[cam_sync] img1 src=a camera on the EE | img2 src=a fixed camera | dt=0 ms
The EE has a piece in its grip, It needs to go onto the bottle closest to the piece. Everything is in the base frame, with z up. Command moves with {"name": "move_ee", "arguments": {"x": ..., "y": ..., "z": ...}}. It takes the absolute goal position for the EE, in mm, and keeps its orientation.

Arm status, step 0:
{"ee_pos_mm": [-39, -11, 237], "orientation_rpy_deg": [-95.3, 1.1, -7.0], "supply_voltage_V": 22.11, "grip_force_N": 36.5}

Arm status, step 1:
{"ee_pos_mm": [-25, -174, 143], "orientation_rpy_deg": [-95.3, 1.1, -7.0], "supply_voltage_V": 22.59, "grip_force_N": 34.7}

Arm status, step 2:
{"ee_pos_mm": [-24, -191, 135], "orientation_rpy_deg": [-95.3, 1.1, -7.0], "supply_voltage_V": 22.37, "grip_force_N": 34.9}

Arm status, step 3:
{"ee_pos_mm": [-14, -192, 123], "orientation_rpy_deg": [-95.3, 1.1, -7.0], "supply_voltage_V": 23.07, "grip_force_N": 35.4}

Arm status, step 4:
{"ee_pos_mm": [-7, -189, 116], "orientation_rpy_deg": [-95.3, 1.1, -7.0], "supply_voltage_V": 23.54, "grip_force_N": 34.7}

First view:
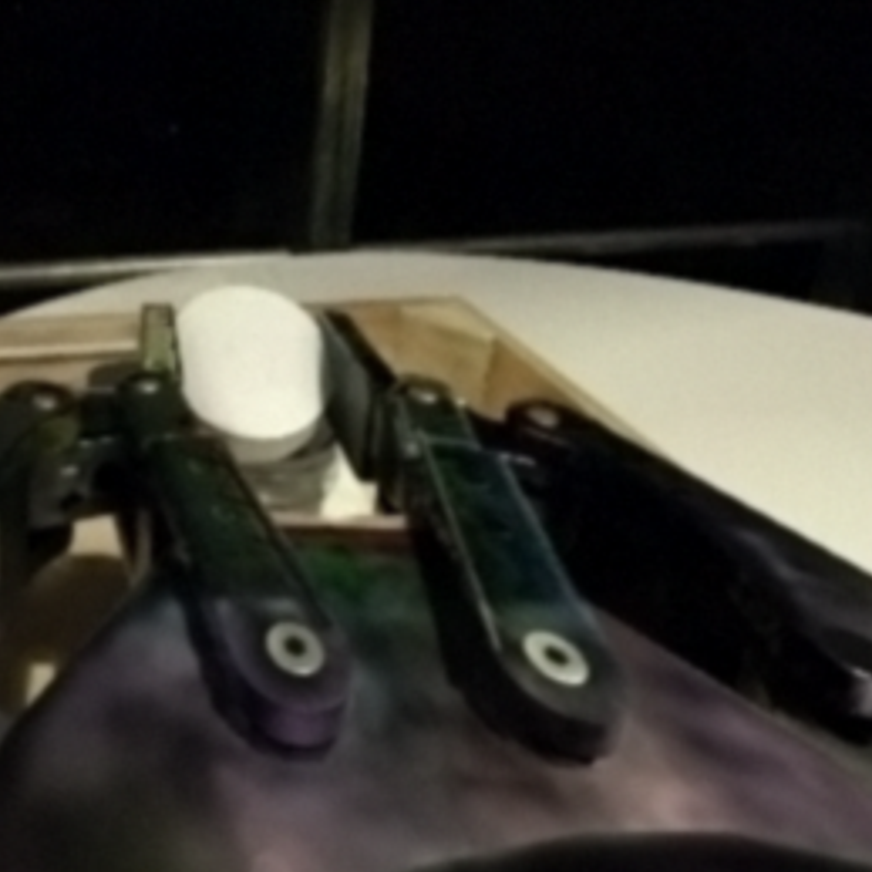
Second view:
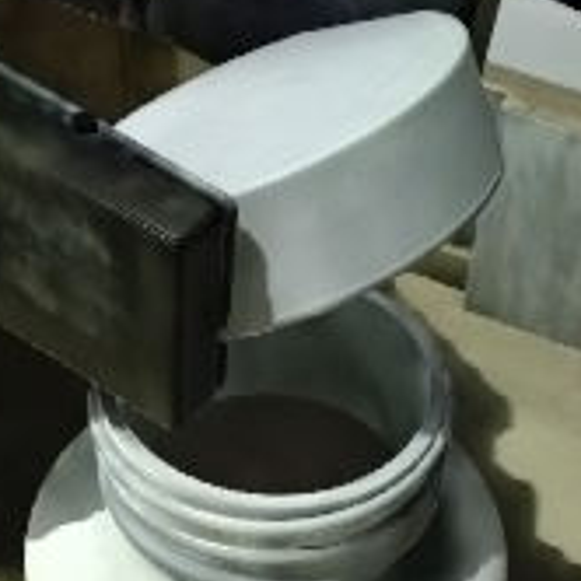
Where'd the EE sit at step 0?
[-39, -11, 237]
